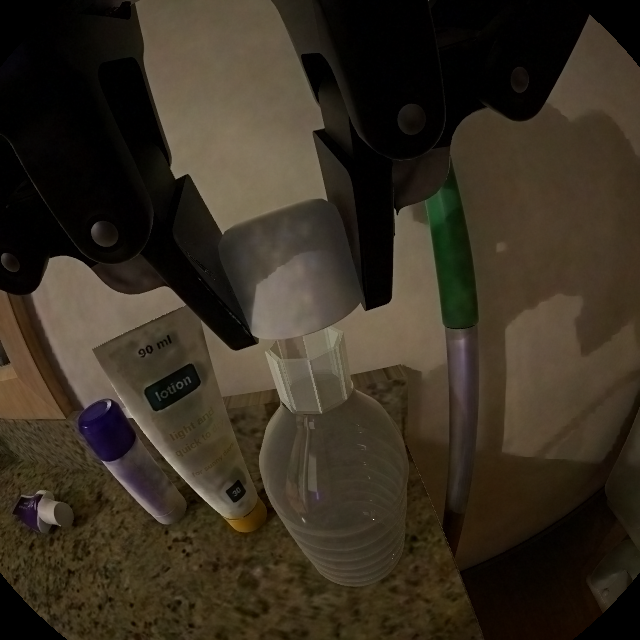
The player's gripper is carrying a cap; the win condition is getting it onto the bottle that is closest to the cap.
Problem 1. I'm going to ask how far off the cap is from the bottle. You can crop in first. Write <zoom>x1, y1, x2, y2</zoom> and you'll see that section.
<zoom>160, 150, 490, 480</zoom>
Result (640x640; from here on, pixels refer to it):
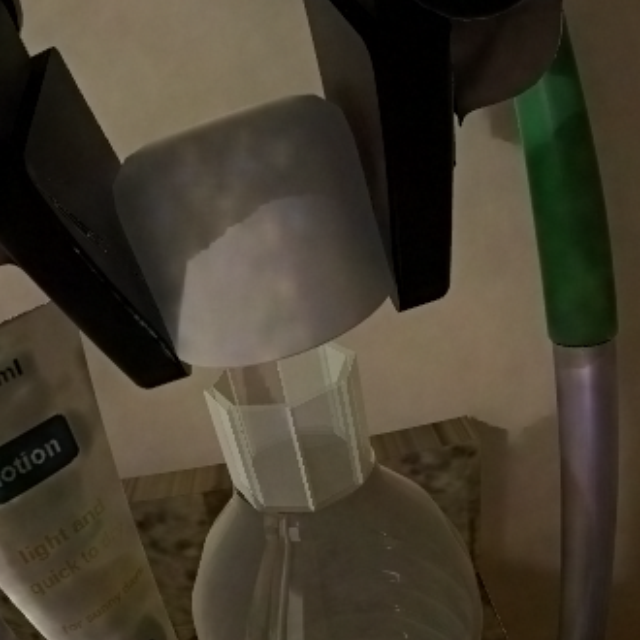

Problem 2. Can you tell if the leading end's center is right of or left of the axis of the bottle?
right

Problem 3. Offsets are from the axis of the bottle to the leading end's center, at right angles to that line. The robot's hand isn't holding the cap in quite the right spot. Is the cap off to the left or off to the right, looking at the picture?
It's off to the right.

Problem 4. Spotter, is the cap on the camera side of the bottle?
Yes

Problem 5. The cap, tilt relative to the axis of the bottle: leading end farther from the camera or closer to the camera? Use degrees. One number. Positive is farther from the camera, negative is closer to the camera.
4

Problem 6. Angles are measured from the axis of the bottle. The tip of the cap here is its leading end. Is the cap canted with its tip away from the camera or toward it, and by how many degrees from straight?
Tip away from the camera, 4°
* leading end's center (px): (279, 303)
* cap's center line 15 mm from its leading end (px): (239, 187)
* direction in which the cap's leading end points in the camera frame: [0.28, 0.85, 0.45]
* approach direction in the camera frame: [0.18, 0.91, 0.38]
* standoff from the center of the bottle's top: 13.7 mm
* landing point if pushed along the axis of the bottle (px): (300, 399)
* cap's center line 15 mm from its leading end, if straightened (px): (254, 182)
